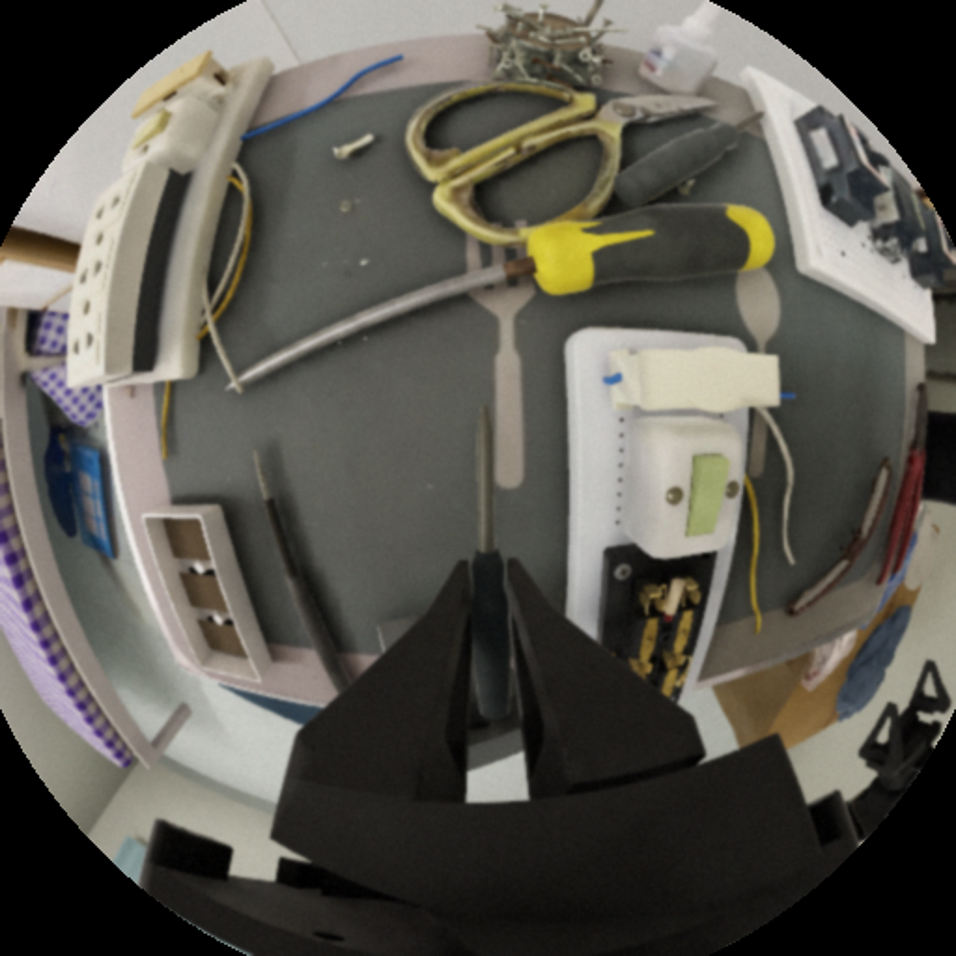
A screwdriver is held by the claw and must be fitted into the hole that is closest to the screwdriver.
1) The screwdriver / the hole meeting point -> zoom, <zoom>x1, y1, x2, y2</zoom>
<zoom>430, 580, 620, 770</zoom>
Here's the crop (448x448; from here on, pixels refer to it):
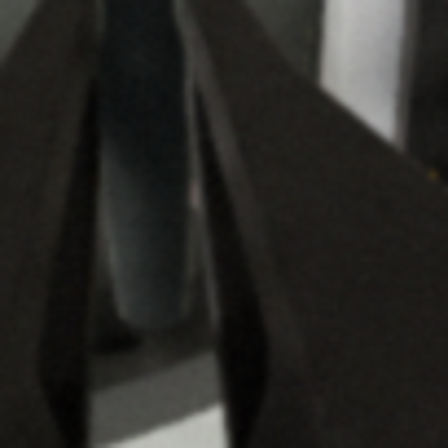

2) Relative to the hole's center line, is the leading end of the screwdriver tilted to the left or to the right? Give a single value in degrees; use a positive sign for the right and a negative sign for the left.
0

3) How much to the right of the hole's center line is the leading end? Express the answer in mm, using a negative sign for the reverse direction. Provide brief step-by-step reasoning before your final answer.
Leading end at (153, 315), hole at (108, 320)
Gap along the axis ≈ 0.8 mm
Pushed straight in, it lands at (153, 319)
Its miss has a component of 45.1 px to the right
Scale that way ≈ 6.48 px/mm
Offset = 45.1 / 6.48 = 7.0 mm
=> 7.0

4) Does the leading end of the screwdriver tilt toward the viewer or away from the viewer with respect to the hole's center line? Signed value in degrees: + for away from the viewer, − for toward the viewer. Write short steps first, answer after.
If it were straight, the screwdriver would be seen about 39° from end-on
It's seen about 47° from end-on
Its tail end leans 47 - 39 = 8° away from the viewer, so its leading end points toward the viewer
=> -8
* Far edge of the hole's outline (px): (107, 288)
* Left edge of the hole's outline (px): (63, 322)
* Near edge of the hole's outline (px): (110, 354)
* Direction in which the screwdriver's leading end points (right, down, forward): [0.05, 0.99, 0.10]
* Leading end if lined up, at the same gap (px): (108, 317)
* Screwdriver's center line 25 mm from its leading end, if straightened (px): (149, 205)
